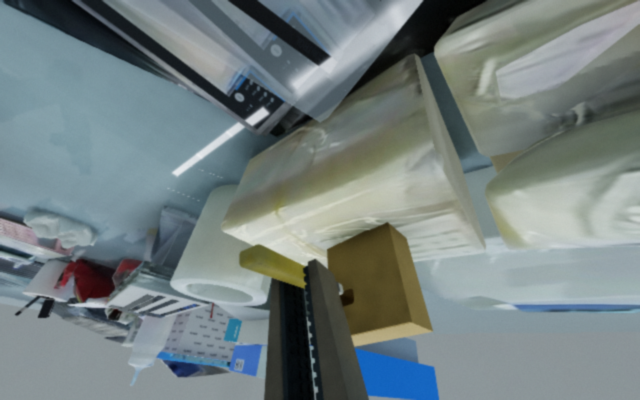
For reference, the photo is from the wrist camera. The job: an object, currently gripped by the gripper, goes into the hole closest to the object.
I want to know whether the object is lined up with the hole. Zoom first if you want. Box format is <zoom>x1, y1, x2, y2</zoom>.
<zoom>300, 250, 400, 350</zoom>
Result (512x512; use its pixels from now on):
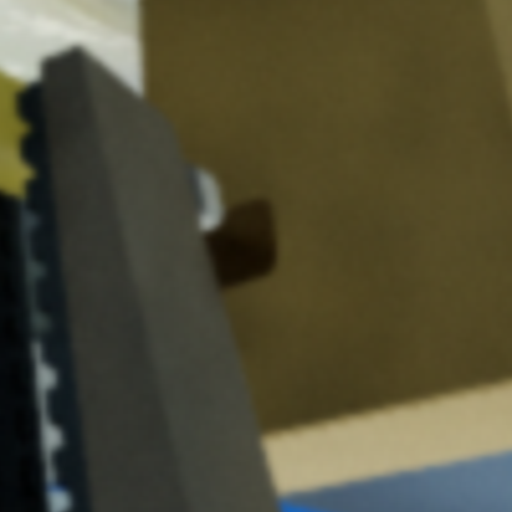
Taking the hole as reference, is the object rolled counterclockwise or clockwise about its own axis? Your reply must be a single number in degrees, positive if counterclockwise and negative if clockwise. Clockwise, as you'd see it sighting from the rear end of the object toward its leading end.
5
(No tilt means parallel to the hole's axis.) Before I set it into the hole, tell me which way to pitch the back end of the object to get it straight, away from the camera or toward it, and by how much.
Away from the camera by 19°
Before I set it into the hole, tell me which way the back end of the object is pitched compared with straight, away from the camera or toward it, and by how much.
Toward the camera by 19°
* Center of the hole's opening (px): (233, 245)
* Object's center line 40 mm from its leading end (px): (28, 145)
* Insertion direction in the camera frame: [0.69, 0.48, 0.55]
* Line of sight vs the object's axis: 24 deg
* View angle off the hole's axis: 41 deg
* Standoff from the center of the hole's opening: 10 mm
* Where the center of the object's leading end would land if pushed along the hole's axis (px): (239, 232)
